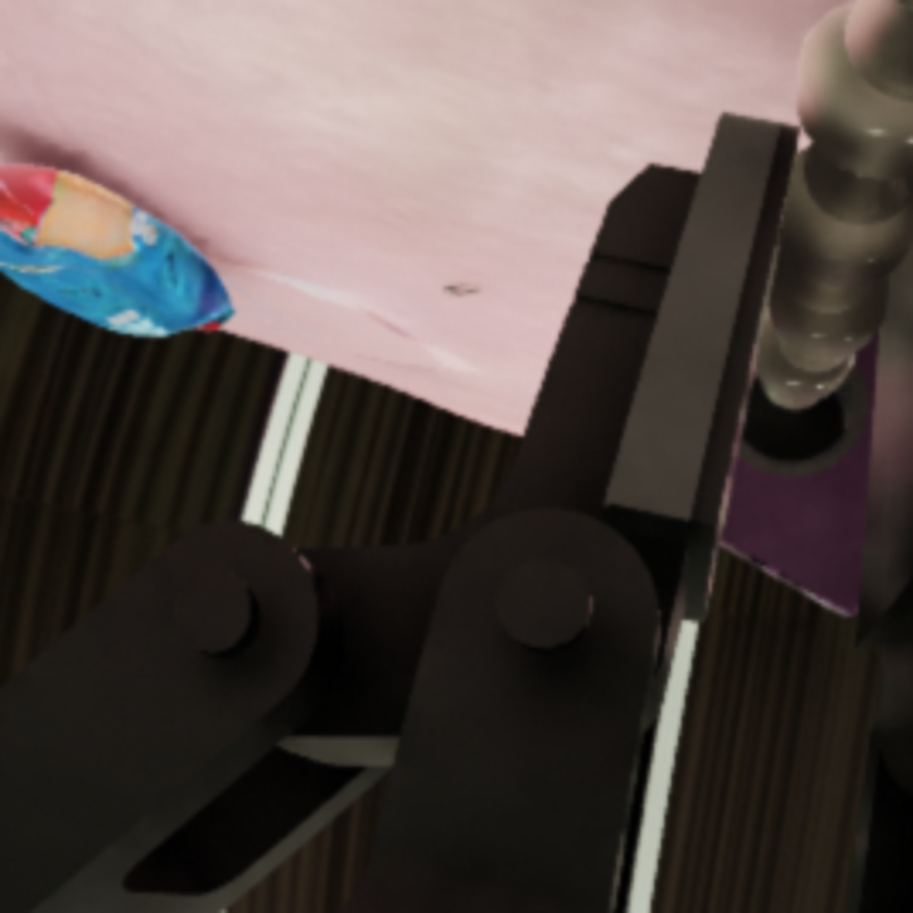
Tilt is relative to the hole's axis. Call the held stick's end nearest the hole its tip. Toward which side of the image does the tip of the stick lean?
Left
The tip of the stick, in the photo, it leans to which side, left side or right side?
left
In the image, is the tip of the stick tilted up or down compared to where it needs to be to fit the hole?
down
